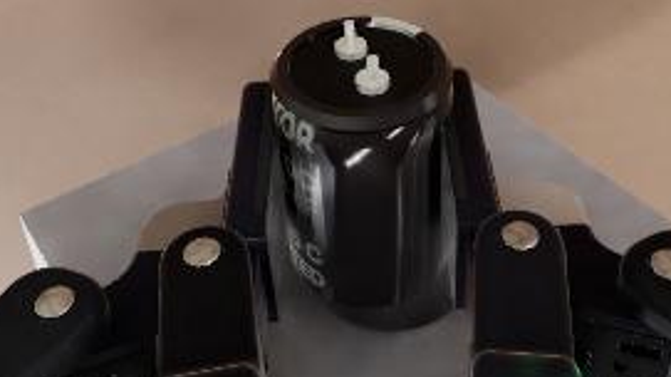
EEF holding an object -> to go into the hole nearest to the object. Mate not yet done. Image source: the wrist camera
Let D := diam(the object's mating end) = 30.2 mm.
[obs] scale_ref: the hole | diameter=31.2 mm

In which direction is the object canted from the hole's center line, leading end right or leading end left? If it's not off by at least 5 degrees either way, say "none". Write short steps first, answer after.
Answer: Leading end at (369, 246)
30 mm back along its center line: (364, 128)
If it were straight, that would be at (366, 125)
The difference has a component of 1.7 px left
At about 5.77 px/mm, that's 1.7 / 5.77 = 0.3 mm
Its rear end leans asin(0.3 / 30) = 1° that way, so its leading end points right
Final answer: none
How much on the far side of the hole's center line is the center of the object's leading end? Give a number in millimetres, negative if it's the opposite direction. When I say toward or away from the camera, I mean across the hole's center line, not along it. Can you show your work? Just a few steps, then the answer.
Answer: Leading end at (369, 246), hole at (390, 264)
Gap along the axis ≈ 2.6 mm
Pushed straight in, it lands at (370, 256)
Its miss has a component of 8.4 px away from the camera
Scale that way ≈ 3.95 px/mm
Offset = 8.4 / 3.95 = 2.1 mm
Final answer: +2.1
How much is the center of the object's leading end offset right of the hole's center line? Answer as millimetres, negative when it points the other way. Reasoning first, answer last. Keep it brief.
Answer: Leading end at (369, 246), hole at (390, 264)
Gap along the axis ≈ 2.6 mm
Pushed straight in, it lands at (370, 256)
Its miss has a component of 20.6 px left
Scale that way ≈ 5.17 px/mm
Offset = 20.6 / 5.17 = 4.0 mm
Final answer: -4.0
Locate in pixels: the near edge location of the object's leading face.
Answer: (370, 311)
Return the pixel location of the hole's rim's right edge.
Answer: (471, 262)
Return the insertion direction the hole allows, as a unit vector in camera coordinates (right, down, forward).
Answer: [0.02, 0.83, 0.56]
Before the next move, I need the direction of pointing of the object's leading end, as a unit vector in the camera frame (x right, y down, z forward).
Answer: [0.02, 0.82, 0.58]
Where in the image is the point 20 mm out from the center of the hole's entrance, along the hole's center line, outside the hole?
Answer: (390, 187)
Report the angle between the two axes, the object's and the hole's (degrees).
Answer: 1 degree
